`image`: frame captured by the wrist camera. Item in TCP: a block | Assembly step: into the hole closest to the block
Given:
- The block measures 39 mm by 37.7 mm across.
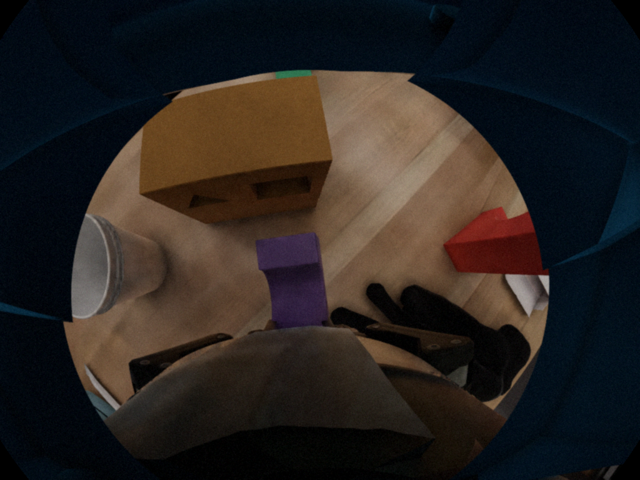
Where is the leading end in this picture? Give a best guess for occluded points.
(289, 238)
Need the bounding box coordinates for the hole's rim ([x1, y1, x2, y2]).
[248, 175, 313, 200]
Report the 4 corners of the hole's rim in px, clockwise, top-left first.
(248, 184), (313, 175), (309, 192), (258, 200)
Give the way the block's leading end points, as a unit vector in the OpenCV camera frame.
[-0.13, -0.99, 0.08]
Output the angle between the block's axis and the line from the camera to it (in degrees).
84.4 degrees
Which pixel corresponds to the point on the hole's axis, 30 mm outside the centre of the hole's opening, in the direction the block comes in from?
(288, 232)
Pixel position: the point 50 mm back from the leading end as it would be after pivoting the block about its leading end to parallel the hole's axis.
(301, 311)
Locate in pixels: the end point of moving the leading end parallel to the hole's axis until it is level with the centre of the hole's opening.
(283, 191)
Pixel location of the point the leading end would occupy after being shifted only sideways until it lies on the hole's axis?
(289, 237)
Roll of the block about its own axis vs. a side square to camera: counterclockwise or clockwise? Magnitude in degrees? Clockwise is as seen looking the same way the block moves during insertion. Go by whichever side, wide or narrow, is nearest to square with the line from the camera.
counterclockwise, 8.9 degrees
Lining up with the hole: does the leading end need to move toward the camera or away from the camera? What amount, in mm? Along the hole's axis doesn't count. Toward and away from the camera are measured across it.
Unclear from this view: somewhere between 10.0 mm toward and 0.0 mm. A closer look or another angle would help.
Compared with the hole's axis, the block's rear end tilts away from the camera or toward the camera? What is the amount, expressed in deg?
toward, 0.2 degrees
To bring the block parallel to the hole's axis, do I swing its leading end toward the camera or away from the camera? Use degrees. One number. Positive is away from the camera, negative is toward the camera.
-0.2
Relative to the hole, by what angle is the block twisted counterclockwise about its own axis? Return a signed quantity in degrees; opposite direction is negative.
8.0
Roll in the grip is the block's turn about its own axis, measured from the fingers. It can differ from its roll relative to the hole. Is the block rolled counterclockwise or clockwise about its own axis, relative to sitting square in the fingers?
counterclockwise
